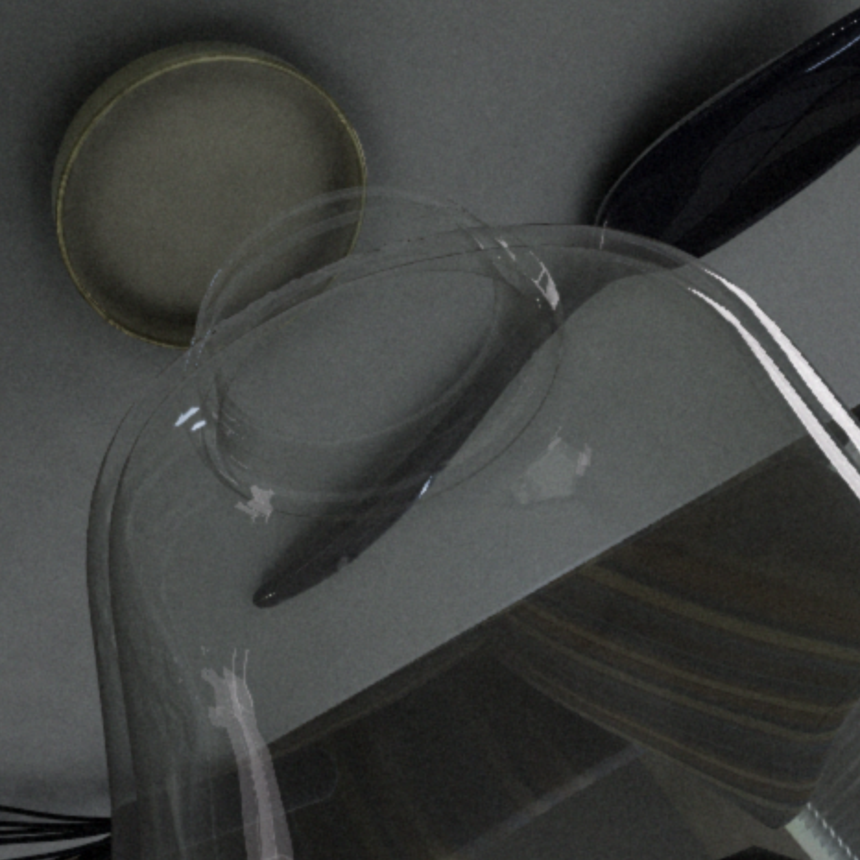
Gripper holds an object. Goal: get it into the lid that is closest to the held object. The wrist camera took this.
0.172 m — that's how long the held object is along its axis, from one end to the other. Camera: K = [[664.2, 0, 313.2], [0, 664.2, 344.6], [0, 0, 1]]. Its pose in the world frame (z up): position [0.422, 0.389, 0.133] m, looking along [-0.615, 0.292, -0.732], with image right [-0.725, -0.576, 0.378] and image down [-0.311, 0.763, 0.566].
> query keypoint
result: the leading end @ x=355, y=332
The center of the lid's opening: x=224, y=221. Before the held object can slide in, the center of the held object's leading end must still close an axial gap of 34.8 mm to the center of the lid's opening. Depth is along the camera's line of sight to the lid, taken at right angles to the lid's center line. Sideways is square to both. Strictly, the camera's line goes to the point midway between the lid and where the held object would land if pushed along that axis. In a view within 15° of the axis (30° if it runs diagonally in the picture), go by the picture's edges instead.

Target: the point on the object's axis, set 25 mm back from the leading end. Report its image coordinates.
x=396, y=428
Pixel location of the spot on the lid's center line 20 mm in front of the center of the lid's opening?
x=255, y=268
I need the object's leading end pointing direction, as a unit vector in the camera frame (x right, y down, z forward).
[-0.20, -0.61, 0.77]
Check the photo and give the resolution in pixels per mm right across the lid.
4.8
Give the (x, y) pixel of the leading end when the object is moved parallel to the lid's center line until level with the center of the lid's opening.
x=288, y=245
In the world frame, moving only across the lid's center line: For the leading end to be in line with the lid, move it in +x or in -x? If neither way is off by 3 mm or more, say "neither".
+x
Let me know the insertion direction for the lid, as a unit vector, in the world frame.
[0.00, 0.00, -1.00]
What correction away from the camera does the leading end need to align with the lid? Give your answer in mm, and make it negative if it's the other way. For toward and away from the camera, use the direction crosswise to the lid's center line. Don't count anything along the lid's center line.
-14.2
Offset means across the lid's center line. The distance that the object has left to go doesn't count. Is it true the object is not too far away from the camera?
No
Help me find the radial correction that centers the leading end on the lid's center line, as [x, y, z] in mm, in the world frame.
[16.3, 2.0, 0.0]
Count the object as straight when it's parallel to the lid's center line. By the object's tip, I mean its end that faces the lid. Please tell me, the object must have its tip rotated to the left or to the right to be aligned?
To the left.
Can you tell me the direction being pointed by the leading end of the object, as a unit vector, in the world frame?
[-0.14, -0.12, -0.98]
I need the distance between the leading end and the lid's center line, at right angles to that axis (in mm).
16.4 mm
